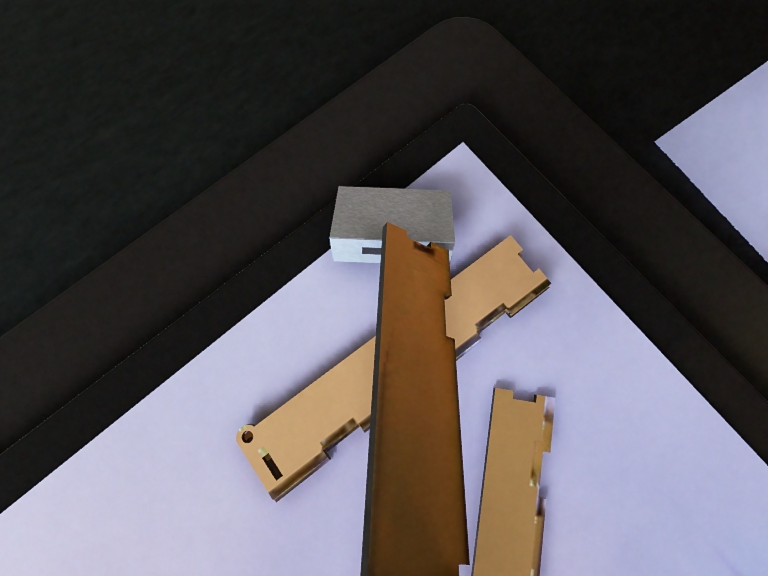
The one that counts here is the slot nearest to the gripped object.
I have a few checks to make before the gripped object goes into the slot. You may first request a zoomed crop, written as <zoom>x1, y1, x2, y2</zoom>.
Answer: <zoom>180, 100, 620, 540</zoom>
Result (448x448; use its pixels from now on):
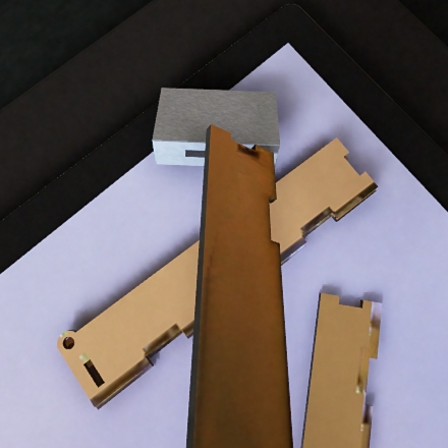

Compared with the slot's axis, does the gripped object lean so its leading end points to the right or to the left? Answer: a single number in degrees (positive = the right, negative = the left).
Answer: 0

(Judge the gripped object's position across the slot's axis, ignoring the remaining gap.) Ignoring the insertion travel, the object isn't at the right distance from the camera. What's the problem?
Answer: It's too close to the camera.

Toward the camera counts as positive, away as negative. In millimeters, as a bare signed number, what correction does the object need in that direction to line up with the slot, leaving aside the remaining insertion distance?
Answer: -9.9

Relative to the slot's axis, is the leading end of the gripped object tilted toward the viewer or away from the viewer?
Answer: Toward

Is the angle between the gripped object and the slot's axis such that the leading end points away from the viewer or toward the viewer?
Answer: Toward

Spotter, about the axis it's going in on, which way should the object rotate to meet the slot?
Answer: Counterclockwise

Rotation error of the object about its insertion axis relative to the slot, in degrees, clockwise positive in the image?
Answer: +29
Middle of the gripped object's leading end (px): (240, 141)
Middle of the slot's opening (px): (221, 154)
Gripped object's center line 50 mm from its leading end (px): (241, 278)
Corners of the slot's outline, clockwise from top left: (185, 149), (257, 152), (256, 159), (185, 156)
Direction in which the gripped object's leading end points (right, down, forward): [0.05, -0.82, 0.58]
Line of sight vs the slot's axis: 47 deg
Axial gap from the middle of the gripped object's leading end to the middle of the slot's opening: 0.0027 m
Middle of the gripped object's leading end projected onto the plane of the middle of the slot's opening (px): (240, 135)
